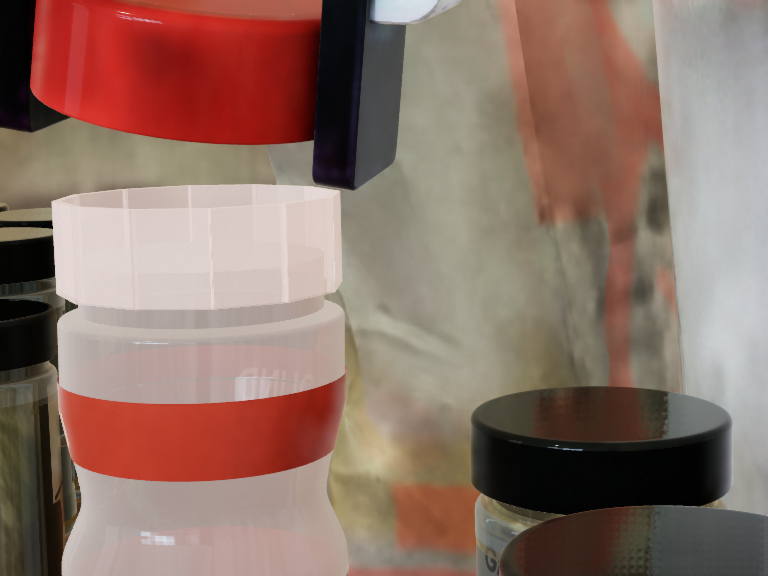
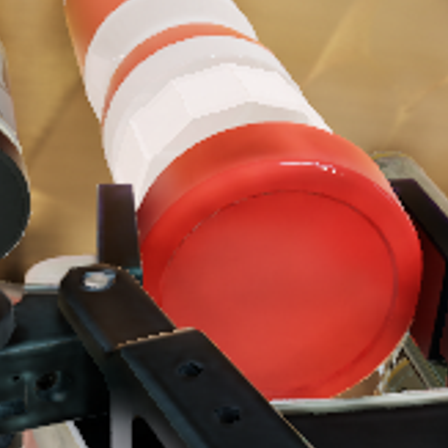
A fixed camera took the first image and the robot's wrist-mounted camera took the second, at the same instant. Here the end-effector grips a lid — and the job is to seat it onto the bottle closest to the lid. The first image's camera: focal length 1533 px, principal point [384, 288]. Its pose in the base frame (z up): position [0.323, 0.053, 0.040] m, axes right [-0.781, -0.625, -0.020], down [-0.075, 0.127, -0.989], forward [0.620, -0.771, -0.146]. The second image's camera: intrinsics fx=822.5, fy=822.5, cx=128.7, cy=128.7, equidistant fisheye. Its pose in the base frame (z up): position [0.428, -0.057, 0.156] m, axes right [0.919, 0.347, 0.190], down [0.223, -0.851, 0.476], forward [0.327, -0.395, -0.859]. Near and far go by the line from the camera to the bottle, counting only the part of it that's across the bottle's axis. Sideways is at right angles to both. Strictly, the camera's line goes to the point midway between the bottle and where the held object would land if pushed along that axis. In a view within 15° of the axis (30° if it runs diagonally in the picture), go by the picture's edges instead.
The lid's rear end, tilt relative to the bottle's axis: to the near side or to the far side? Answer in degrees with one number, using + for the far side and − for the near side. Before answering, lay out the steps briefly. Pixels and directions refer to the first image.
If it were straight, the lid would be seen about 89° from end-on
It's seen about 76° from end-on
Its rear end leans 89 - 76 = 13° to the near side, so its leading end points to the far side
So: -13
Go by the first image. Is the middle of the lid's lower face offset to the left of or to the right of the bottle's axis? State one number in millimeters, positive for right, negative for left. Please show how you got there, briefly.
Leading end at [195, 99], bottle at [198, 196]
Gap along the axis ≈ 16.2 mm
Pushed straight on, it lands at [199, 195]
Its miss has a component of 1.2 px right
Scale that way ≈ 5.93 px/mm
Offset = 1.2 / 5.93 = 0.2 mm
So: 0.2
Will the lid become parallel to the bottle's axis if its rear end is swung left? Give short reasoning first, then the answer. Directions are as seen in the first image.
Leading end at [195, 99]
10 mm back along its center line: [200, 41]
If it were straight, that would be at [193, 39]
The difference has a component of 7.2 px right
At about 6.02 px/mm, that's 7.2 / 6.02 = 1.2 mm
Its rear end leans asin(1.2 / 10) = 7° that way, so its leading end points left
So: Yes
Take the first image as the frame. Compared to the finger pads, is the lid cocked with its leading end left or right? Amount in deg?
Left, 3°
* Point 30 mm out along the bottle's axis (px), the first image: [191, 16]
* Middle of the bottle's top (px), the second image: [240, 197]
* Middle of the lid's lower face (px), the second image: [266, 249]
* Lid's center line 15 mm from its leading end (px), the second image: [277, 288]
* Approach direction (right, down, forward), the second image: [-0.19, -0.48, 0.86]
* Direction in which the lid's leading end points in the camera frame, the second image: [0.02, -0.34, 0.94]
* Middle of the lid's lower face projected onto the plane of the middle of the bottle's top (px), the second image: [242, 204]
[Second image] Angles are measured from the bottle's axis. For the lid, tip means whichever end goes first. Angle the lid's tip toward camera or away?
toward
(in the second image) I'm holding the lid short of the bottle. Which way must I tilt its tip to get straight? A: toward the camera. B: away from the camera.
A
